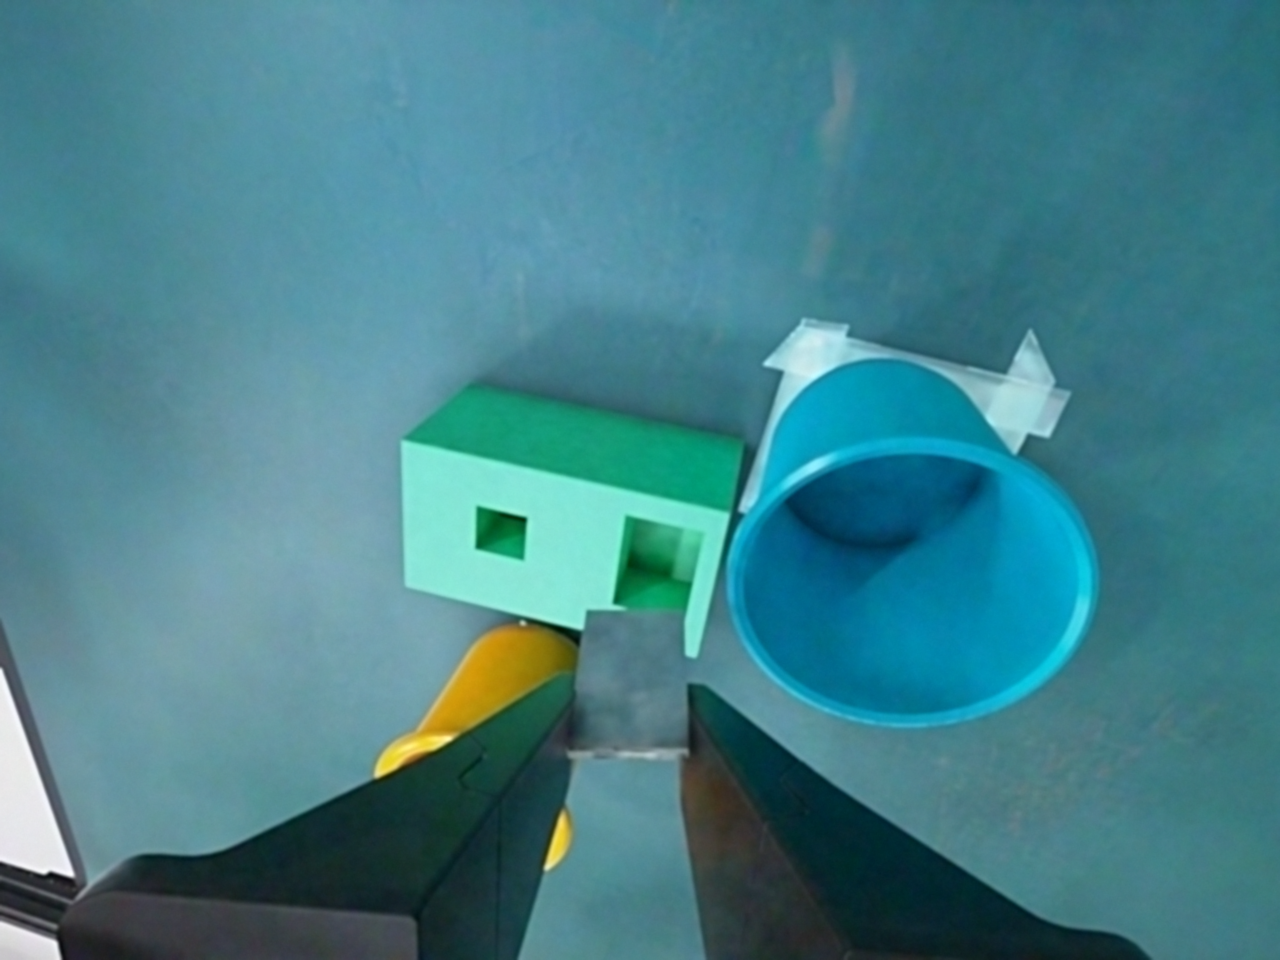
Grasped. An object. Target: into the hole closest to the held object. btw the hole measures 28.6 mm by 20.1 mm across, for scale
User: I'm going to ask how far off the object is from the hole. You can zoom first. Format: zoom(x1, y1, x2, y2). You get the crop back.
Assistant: zoom(390, 390, 870, 870)
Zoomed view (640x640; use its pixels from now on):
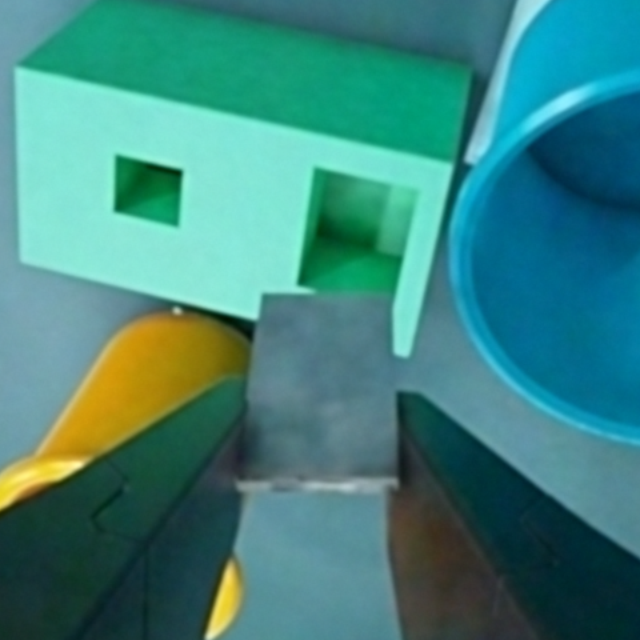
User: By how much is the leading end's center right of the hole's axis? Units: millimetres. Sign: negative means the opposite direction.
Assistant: 2
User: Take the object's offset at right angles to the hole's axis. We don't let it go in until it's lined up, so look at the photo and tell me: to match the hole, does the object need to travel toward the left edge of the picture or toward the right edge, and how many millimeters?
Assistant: Toward the left edge, 2 mm
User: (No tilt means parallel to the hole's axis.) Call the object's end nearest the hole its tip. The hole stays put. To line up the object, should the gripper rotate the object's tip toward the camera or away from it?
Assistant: Rotate the tip 4.1° away from the camera.
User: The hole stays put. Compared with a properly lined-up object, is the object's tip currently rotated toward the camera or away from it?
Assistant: The tip is rotated 4.1° toward the camera.
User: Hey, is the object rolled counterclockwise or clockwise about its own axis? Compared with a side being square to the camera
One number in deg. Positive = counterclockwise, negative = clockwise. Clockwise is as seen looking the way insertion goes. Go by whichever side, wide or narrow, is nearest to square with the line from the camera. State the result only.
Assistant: 3.2
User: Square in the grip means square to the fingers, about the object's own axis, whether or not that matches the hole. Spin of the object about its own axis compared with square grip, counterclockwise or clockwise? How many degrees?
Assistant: 5.4° counterclockwise
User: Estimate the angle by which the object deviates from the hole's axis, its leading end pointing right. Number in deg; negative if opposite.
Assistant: -10.7
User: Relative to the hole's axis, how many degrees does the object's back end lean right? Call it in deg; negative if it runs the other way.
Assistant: 10.7
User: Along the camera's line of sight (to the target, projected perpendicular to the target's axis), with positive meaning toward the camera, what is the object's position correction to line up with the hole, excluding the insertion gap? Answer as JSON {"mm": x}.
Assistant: {"mm": -9}
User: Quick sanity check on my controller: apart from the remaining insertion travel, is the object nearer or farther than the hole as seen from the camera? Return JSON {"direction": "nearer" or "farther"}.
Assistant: {"direction": "nearer"}
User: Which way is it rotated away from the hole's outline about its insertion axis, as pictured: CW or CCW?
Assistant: CCW
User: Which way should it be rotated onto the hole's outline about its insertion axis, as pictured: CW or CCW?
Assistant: CW
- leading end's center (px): (329, 358)
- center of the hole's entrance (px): (354, 240)
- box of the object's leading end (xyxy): [261, 290, 393, 419]
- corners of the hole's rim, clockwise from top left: (313, 165), (419, 189), (393, 310), (295, 286)
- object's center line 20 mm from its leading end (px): (322, 475)
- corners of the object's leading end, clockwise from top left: (261, 290), (393, 291), (390, 419), (271, 417)
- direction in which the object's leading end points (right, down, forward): [0.04, -0.56, 0.83]
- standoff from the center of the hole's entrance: 42 mm
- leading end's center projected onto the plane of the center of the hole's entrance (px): (375, 206)
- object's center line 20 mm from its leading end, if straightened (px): (297, 461)
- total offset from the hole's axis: 9 mm
